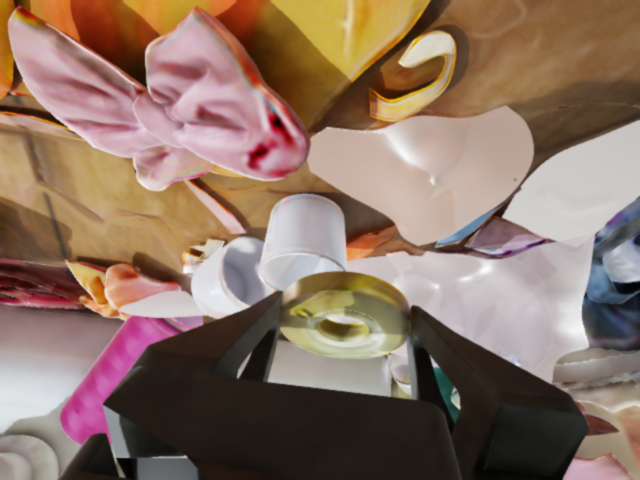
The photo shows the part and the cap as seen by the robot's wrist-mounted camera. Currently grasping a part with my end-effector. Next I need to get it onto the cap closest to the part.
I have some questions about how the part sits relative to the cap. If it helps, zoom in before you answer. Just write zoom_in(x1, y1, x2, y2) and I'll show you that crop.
zoom_in(140, 130, 480, 470)
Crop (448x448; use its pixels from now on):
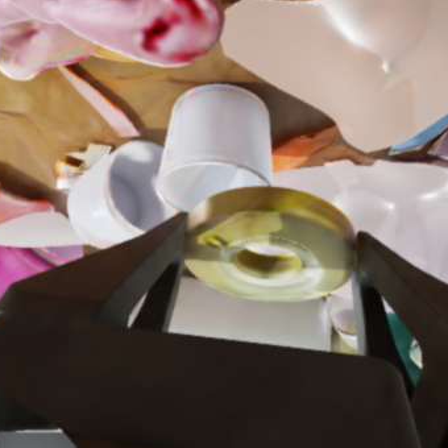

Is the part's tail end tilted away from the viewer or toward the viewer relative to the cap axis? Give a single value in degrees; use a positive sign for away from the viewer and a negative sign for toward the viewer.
-8

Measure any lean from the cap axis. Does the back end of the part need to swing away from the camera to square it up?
Yes

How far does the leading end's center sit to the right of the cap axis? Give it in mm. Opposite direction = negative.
+20.0

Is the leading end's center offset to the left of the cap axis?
no

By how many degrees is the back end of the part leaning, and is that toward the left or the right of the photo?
4°, toward the left.

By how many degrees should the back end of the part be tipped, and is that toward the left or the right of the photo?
4°, toward the right.

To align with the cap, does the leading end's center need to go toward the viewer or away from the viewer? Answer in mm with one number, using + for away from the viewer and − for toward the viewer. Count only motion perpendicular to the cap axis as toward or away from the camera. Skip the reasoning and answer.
+2.8

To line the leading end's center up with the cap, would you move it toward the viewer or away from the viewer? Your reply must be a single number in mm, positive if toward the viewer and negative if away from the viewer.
-2.8
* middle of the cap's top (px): [215, 194]
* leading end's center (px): [269, 237]
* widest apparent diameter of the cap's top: 118 px
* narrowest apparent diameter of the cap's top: 57 px
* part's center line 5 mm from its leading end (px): [268, 250]
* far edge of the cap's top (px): [216, 220]
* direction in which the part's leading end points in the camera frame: [0.11, -0.73, 0.68]
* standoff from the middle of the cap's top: 17.7 mm
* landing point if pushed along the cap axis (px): [269, 192]
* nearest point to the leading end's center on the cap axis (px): [211, 238]
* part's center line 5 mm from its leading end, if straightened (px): [269, 251]
